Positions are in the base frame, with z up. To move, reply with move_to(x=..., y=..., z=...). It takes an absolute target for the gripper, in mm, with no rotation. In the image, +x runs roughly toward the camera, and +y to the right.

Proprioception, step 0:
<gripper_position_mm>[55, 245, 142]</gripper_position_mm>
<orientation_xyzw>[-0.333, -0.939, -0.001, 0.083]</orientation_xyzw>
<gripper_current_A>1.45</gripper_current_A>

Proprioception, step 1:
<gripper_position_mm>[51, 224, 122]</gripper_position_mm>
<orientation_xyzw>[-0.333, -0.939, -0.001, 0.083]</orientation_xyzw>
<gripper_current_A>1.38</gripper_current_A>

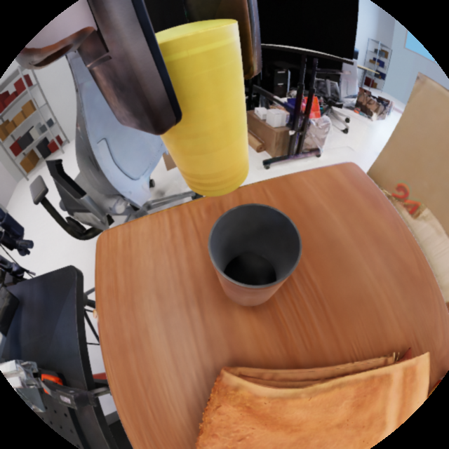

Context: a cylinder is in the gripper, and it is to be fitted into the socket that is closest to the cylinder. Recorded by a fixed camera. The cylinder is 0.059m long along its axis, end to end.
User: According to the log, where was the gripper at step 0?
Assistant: [55, 245, 142]
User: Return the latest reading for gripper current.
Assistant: 1.38 A
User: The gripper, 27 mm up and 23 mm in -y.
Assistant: move_to(x=51, y=201, z=149)
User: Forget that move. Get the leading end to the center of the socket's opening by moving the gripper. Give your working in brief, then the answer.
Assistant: Now at [51, 224, 122]
Move by [26, 16, -21]
x: 51 + 26 = 77
y: 224 + 16 = 240
z: 122 - 21 = 101
Answer: move_to(x=77, y=240, z=101)
